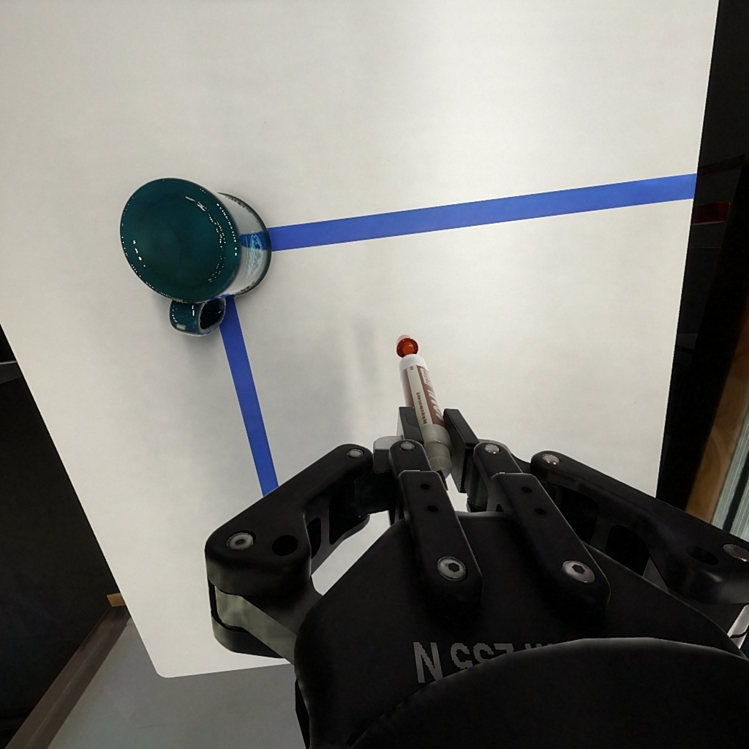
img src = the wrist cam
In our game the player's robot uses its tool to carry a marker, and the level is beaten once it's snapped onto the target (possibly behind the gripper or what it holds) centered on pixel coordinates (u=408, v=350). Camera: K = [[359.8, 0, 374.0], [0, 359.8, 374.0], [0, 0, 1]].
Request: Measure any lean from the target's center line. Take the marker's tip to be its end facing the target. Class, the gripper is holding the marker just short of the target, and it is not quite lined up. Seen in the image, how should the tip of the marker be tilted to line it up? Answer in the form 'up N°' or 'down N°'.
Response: down 8°
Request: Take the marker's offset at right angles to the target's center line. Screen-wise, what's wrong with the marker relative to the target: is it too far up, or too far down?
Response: It's too far up on the screen.
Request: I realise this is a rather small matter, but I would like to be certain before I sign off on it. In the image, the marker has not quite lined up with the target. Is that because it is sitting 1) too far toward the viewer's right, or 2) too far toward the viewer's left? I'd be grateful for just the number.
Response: 2
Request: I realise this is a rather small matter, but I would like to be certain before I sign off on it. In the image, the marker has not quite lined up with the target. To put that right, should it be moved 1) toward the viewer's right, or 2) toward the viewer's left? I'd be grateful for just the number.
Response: 1
